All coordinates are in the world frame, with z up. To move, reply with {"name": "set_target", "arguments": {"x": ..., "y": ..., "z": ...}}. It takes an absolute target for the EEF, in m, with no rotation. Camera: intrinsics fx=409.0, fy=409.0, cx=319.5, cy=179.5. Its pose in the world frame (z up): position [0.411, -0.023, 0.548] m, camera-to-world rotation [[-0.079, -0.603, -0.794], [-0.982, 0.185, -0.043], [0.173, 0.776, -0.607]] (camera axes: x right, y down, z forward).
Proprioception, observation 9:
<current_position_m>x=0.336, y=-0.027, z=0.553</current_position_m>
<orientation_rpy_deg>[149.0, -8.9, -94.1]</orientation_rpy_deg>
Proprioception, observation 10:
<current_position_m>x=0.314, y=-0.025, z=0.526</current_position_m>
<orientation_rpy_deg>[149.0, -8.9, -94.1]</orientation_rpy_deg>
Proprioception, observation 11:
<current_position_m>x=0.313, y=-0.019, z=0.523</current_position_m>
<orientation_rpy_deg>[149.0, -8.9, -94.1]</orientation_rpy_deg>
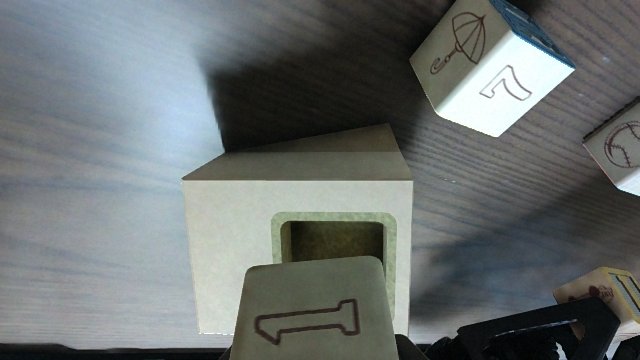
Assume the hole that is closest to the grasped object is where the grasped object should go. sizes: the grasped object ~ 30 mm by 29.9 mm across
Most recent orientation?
[149.0, -8.9, -94.1]

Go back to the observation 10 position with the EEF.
{"name": "set_target", "arguments": {"x": 0.314, "y": -0.025, "z": 0.526}}

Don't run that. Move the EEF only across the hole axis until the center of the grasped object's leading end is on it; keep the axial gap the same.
{"name": "set_target", "arguments": {"x": 0.308, "y": -0.019, "z": 0.527}}
